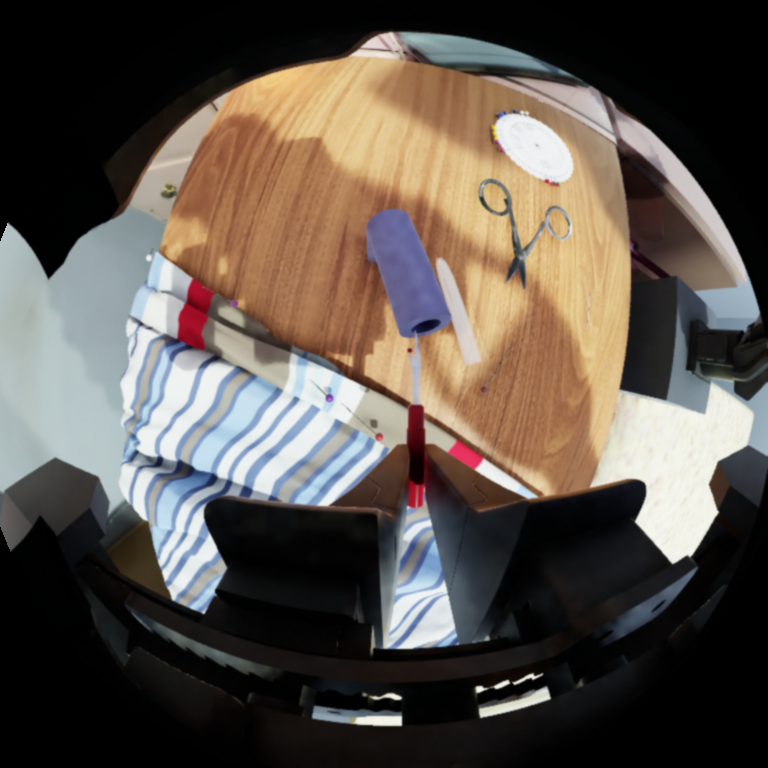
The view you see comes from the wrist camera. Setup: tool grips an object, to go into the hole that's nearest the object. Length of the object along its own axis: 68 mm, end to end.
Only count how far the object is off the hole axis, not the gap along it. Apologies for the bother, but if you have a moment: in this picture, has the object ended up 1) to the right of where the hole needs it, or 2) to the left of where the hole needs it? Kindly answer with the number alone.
2
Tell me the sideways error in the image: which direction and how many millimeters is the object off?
Left, 4 mm
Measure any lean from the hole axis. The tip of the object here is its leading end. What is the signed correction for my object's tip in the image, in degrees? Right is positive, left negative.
-16°
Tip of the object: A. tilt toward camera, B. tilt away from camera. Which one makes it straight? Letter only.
B
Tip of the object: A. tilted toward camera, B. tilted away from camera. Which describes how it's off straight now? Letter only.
A
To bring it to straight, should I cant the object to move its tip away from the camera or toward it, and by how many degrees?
Tip away from the camera, 8°
